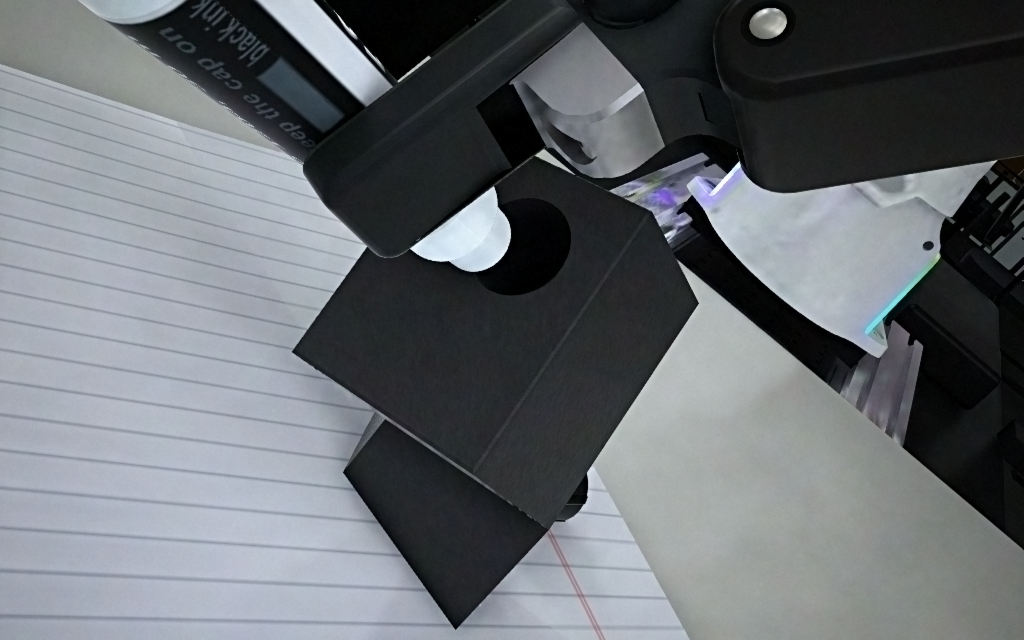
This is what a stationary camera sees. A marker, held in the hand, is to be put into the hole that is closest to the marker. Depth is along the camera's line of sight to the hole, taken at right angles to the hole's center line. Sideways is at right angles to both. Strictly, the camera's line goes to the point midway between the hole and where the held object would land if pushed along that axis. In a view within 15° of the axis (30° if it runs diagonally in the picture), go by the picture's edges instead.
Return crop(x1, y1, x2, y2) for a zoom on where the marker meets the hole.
crop(240, 0, 650, 410)
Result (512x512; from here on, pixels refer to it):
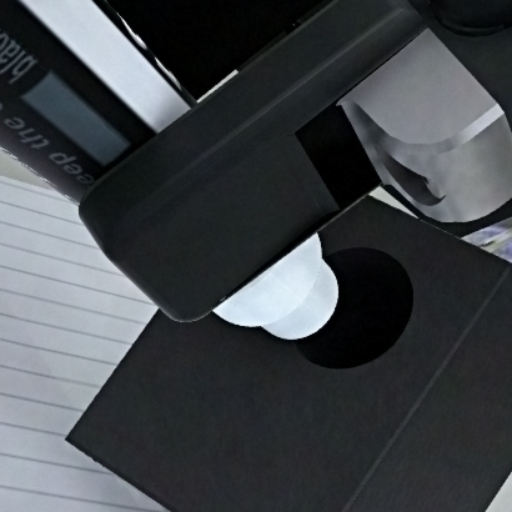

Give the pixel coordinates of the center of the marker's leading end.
[296, 297]

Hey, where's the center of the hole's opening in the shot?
[348, 307]

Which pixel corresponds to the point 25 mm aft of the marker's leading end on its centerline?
[219, 227]

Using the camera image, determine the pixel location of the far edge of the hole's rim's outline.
[314, 264]

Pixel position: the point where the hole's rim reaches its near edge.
[385, 352]

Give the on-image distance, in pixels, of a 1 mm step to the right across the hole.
7.1

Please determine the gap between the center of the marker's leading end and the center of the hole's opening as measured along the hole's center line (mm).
9.8

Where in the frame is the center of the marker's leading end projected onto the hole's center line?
[324, 275]

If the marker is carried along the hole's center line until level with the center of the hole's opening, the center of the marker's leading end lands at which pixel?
[322, 328]

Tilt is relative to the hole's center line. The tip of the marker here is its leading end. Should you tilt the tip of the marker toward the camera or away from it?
toward

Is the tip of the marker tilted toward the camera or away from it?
away

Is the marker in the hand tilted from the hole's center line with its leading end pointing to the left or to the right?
right

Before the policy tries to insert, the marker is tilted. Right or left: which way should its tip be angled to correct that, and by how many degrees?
Left, 4 degrees
